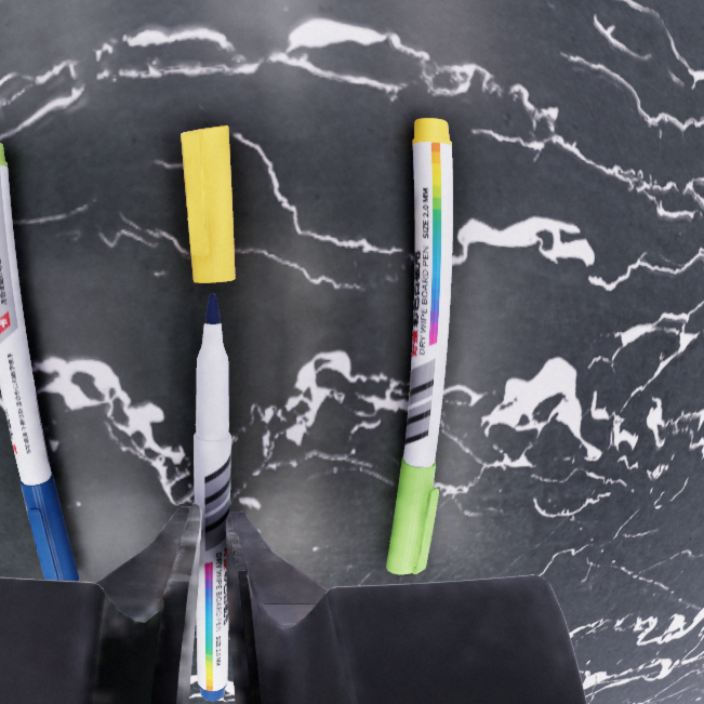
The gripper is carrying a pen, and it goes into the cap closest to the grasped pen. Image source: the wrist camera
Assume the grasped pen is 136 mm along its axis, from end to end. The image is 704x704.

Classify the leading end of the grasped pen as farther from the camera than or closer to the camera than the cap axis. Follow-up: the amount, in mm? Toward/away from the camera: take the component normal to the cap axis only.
Unclear from this view: somewhere between 15.0 mm closer and 3.0 mm closer. I'd look again from closer, or from another side.
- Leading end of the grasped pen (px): [212, 293]
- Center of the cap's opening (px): [214, 280]
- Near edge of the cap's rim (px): [214, 282]
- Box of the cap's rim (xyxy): [196, 278, 232, 282]
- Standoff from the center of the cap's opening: 2.3 mm
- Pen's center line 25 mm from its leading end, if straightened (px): [218, 389]
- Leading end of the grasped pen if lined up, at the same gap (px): [214, 289]
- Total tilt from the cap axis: 5°
